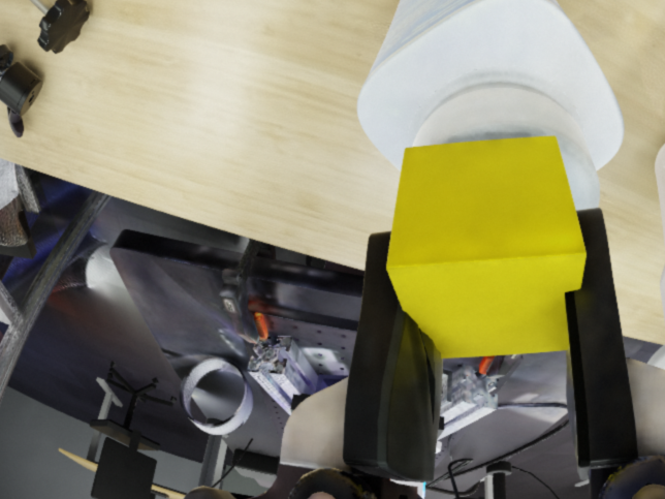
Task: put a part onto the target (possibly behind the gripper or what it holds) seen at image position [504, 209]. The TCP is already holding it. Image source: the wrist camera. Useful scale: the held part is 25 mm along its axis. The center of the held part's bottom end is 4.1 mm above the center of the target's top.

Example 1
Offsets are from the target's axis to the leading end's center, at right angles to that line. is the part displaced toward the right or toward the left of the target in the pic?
toward the left
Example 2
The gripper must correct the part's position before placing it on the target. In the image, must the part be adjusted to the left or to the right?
To the right
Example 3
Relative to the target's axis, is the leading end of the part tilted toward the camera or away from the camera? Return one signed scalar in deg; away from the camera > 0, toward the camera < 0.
0
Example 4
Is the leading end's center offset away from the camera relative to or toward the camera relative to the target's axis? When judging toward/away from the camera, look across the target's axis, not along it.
Toward
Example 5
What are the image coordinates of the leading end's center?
x=485, y=196
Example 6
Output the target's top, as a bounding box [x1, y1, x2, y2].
[405, 126, 600, 271]
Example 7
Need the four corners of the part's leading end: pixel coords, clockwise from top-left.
x=404, y=146, x=556, y=134, x=551, y=238, x=429, y=247
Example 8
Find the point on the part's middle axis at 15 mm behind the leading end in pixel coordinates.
x=488, y=260
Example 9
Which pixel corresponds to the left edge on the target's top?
x=406, y=217
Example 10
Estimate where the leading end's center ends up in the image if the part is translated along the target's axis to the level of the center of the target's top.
x=484, y=181
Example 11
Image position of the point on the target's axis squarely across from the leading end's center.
x=505, y=224
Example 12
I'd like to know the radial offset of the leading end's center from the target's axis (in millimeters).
8
